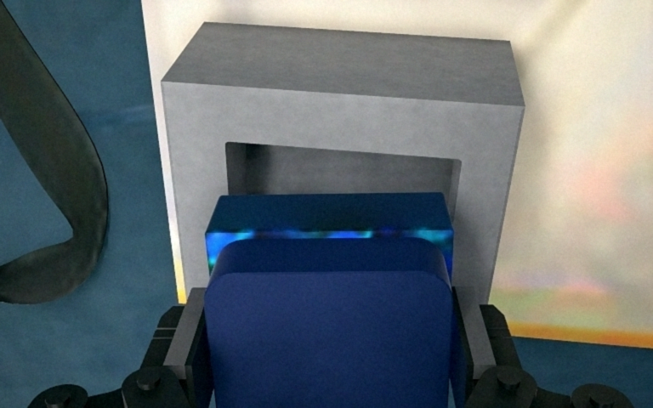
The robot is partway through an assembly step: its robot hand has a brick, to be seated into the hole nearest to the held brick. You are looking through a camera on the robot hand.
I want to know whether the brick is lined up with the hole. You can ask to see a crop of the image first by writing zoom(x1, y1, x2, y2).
zoom(130, 18, 520, 408)
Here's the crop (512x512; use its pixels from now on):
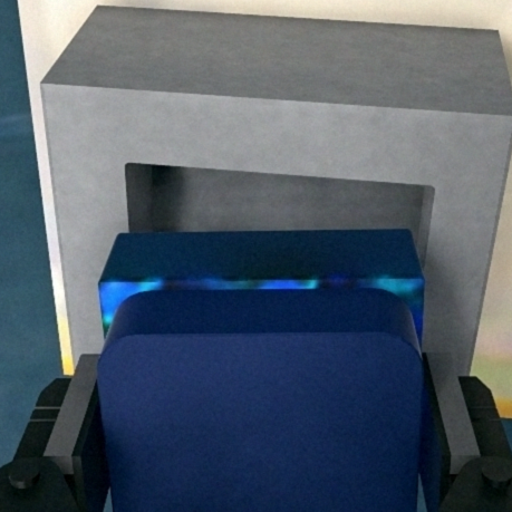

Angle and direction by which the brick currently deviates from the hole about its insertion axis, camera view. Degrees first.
3° counterclockwise

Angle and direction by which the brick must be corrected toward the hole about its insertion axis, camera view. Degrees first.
3° clockwise

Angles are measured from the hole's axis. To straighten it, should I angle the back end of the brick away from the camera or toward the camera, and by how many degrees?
Away from the camera, 9 degrees

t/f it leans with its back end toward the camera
true

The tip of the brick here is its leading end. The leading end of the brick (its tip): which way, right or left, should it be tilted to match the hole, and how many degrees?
Right, 4°

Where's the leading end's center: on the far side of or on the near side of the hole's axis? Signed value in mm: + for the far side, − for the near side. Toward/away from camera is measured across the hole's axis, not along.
+10.4

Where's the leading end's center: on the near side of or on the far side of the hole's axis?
Far side

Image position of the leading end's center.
x=267, y=355

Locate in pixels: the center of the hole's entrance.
x=273, y=298

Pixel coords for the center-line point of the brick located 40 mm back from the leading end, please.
x=262, y=466

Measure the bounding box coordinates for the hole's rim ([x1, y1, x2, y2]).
[124, 162, 435, 416]

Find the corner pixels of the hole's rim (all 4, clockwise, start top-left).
x=124, y=162, x=435, y=185, x=402, y=416, x=139, y=391

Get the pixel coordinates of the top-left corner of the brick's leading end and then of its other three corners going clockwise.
x=116, y=230, x=411, y=226, x=401, y=466, x=140, y=468

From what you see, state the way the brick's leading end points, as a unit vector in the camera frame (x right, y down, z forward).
[0.03, -0.42, 0.91]

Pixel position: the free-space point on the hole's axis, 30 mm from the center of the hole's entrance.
x=257, y=387

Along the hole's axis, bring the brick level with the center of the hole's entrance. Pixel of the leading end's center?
x=270, y=333

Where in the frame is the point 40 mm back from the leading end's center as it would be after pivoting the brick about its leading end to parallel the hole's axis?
x=244, y=489

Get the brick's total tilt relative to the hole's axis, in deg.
10°
